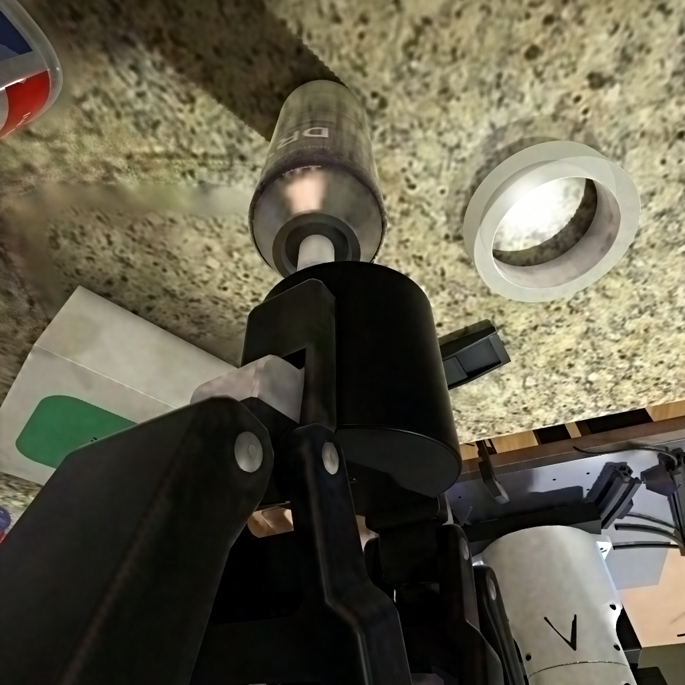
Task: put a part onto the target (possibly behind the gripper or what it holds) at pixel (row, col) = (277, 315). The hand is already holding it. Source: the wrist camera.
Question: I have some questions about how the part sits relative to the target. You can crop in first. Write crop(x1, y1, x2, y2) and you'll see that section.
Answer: crop(200, 200, 470, 470)
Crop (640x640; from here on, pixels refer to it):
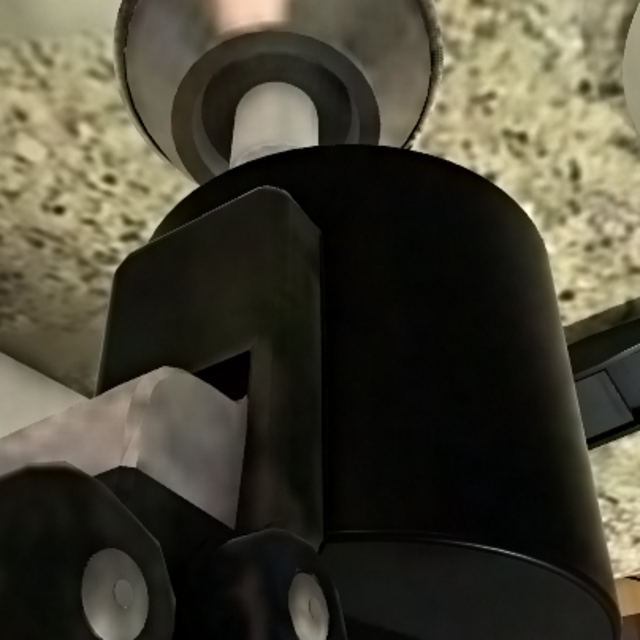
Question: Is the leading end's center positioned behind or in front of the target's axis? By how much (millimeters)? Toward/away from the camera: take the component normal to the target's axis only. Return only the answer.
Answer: Behind, 6.6 mm
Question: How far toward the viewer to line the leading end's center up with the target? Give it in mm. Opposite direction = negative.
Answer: 6.6
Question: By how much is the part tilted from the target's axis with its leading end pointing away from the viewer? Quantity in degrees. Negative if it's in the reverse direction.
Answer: -10
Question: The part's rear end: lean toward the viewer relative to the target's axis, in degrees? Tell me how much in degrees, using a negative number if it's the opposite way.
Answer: -10
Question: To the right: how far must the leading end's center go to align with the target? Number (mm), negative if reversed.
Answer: -9.3
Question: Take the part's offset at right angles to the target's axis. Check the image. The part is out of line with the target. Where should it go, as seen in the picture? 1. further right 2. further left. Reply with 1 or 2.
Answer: 2
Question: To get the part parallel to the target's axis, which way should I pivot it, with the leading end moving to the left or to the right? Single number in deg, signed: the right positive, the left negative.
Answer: 1
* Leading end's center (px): (344, 300)
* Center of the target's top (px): (273, 182)
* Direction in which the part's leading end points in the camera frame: [-0.03, -0.78, 0.63]
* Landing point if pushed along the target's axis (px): (341, 224)
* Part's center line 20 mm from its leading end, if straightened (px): (348, 413)
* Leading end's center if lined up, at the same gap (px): (269, 257)
